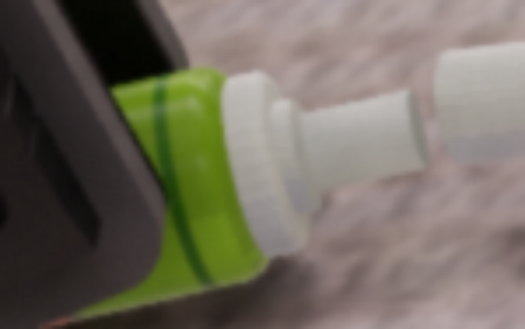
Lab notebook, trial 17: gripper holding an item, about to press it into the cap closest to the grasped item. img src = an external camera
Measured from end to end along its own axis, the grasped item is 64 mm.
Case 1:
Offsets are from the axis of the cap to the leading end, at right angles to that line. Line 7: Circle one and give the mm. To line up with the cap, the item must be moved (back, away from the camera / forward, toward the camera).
Back, away from the camera, 2 mm

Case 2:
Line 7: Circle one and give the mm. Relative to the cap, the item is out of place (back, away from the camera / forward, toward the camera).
Forward, toward the camera, 2 mm

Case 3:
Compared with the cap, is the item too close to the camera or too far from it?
Too close

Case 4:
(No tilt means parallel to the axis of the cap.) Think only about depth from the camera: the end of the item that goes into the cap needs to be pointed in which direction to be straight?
Toward the camera

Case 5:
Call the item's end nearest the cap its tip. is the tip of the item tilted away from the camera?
yes

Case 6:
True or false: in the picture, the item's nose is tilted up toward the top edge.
True

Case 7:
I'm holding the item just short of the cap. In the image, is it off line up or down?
down
